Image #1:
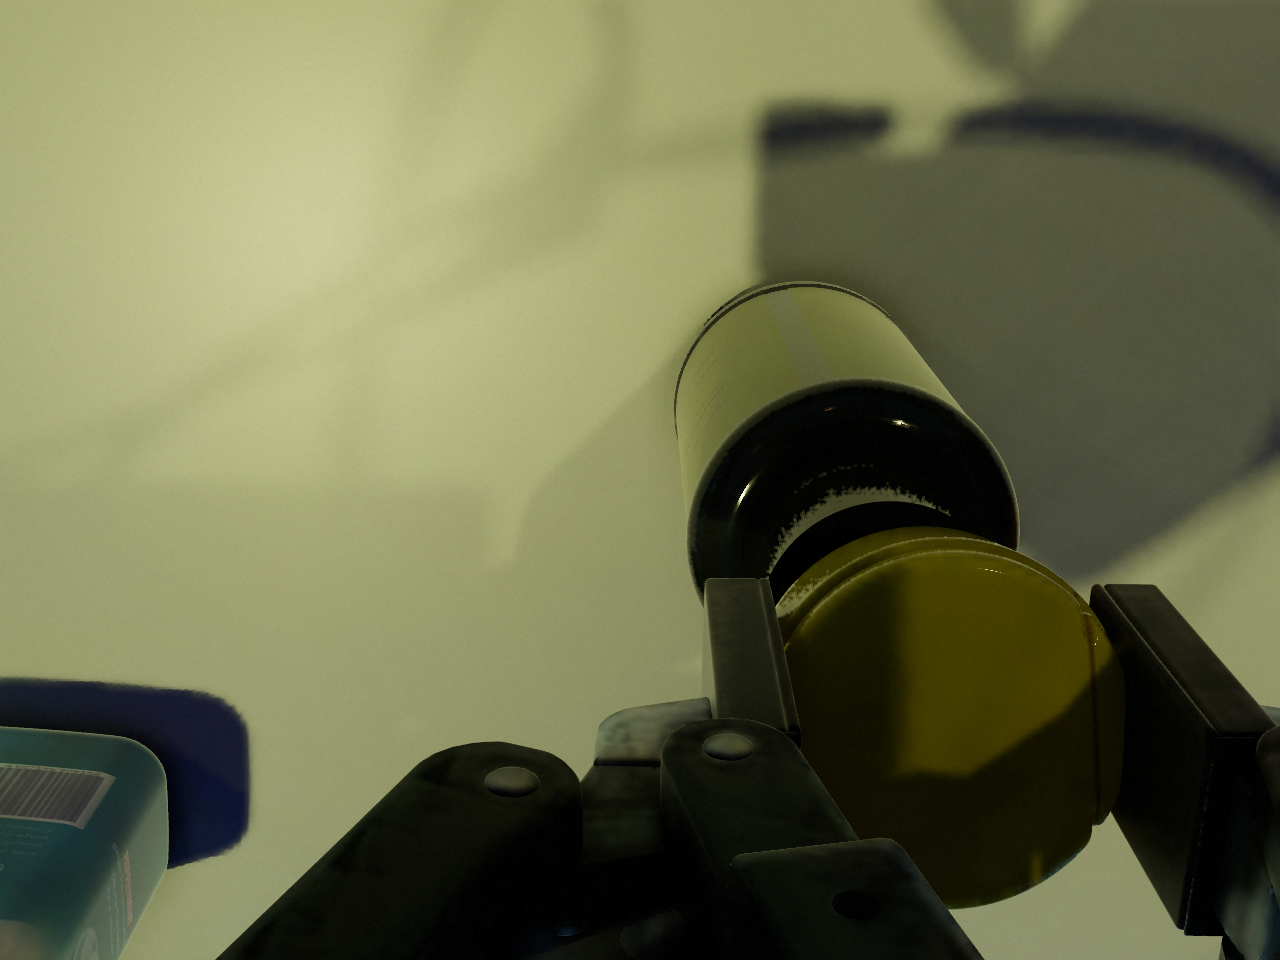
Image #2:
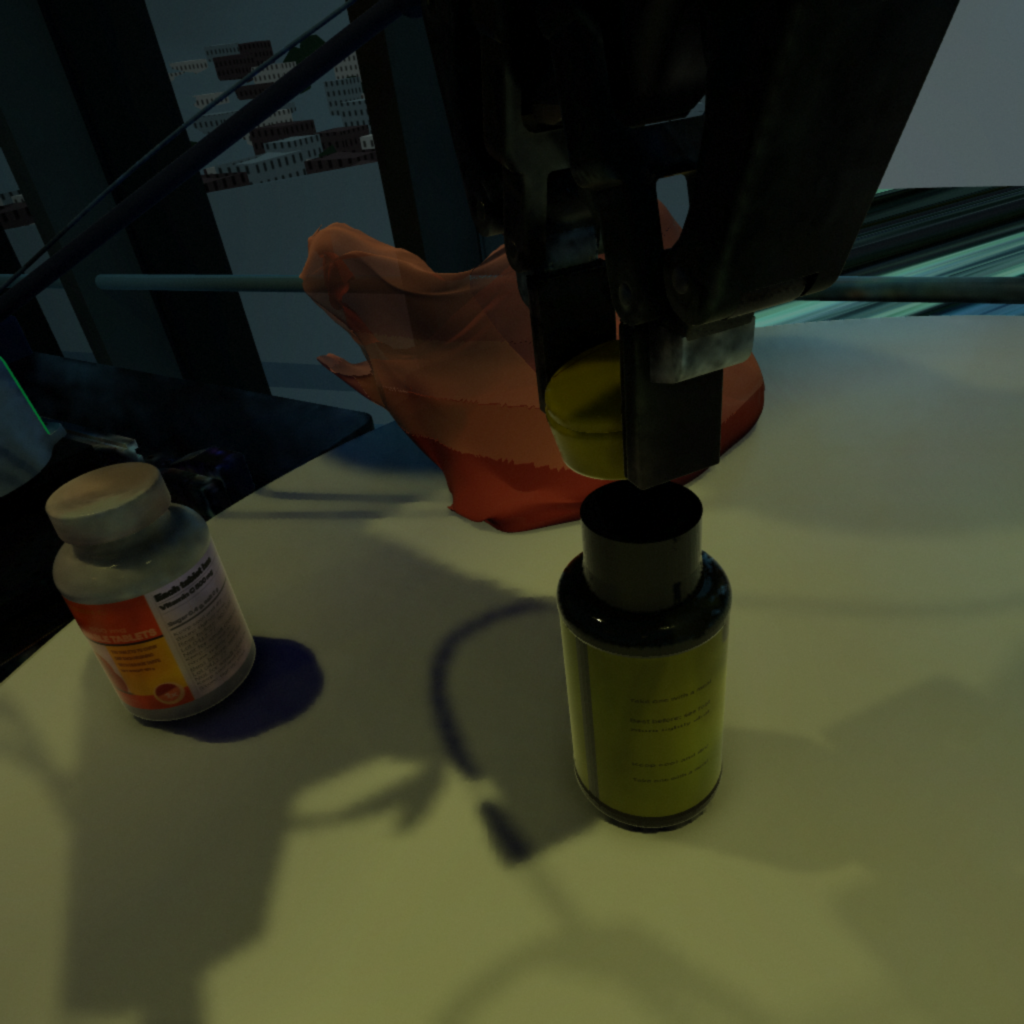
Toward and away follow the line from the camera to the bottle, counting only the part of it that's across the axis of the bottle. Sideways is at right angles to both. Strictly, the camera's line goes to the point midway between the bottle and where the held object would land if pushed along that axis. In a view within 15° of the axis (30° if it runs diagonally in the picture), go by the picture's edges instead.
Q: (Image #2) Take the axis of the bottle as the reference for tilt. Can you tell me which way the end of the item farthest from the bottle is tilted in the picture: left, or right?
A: Left

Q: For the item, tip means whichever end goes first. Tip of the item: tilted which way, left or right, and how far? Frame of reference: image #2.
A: 11° to the right

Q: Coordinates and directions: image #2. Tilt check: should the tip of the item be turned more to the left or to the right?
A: left

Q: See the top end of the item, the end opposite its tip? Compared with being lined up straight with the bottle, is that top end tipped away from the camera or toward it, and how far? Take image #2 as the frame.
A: Toward the camera, 6 degrees.
